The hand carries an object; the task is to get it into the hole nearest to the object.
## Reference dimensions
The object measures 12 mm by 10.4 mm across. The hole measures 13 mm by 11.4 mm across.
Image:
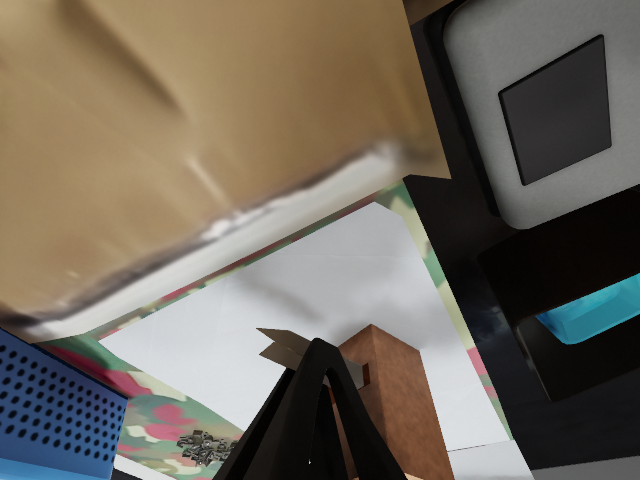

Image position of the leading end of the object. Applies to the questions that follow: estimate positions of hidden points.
(355, 380)
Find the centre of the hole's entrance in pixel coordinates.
(360, 377)
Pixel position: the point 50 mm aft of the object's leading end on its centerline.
(270, 341)
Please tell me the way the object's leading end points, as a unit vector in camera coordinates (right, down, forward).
[0.79, 0.51, 0.35]
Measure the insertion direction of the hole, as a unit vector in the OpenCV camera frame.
[0.79, 0.51, 0.34]
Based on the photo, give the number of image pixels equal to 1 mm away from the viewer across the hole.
1.2
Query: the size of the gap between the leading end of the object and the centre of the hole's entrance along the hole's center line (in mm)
6.7 mm
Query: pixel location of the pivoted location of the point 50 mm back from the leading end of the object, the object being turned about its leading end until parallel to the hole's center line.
(270, 341)
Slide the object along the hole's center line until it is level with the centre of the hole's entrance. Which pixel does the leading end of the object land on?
(364, 385)
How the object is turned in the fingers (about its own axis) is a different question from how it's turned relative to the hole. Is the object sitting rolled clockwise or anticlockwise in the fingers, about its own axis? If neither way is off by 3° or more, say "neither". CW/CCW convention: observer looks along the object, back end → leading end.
neither
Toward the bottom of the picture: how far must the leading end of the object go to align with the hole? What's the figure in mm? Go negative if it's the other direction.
-2.4
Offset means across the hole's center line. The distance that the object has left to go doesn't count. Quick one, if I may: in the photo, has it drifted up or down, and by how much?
Down, 2.4 mm
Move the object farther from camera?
Yes
